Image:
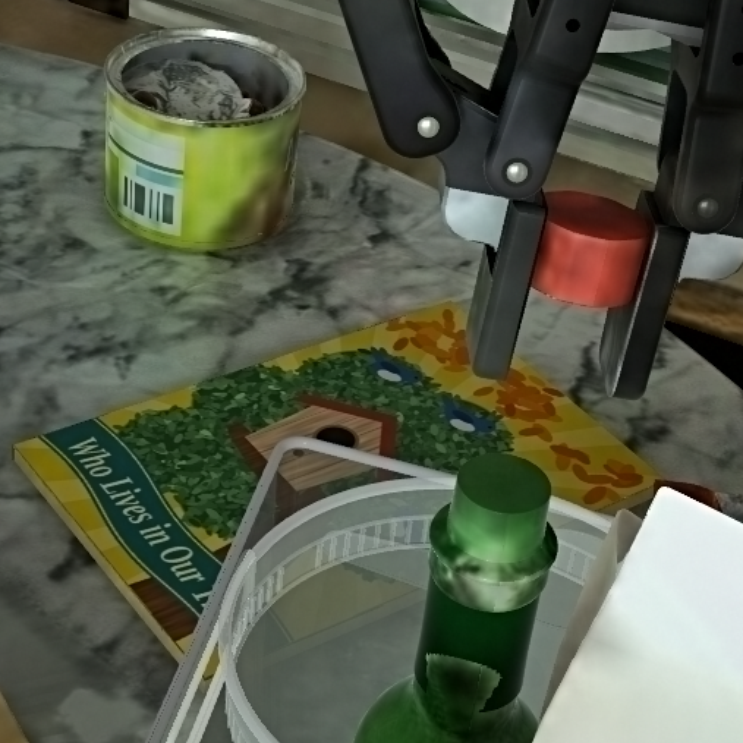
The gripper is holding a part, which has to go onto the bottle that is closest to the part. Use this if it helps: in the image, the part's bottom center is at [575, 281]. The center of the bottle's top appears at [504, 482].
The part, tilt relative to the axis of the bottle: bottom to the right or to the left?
Left
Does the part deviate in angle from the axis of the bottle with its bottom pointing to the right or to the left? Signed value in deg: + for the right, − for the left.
-3.5
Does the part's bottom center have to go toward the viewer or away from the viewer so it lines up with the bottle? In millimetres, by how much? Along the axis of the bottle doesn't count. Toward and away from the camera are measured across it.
Toward, 1.4 mm
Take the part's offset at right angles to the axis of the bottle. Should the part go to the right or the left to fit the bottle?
It should go to the left.
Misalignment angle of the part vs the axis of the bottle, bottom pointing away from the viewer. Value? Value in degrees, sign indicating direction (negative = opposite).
-9.4
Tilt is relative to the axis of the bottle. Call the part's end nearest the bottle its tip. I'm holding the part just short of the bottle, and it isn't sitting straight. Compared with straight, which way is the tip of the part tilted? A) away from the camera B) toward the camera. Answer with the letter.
B
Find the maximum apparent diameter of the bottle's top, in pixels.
95 px
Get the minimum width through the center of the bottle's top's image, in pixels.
60 px
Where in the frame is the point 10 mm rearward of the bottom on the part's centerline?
[587, 235]
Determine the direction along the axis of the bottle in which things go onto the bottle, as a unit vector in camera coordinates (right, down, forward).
[-0.12, 0.79, 0.60]
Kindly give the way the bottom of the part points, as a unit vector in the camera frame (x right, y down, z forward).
[-0.20, 0.87, 0.46]
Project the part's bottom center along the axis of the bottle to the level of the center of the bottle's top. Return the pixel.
[535, 484]
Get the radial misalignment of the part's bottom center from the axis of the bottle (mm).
6.7 mm
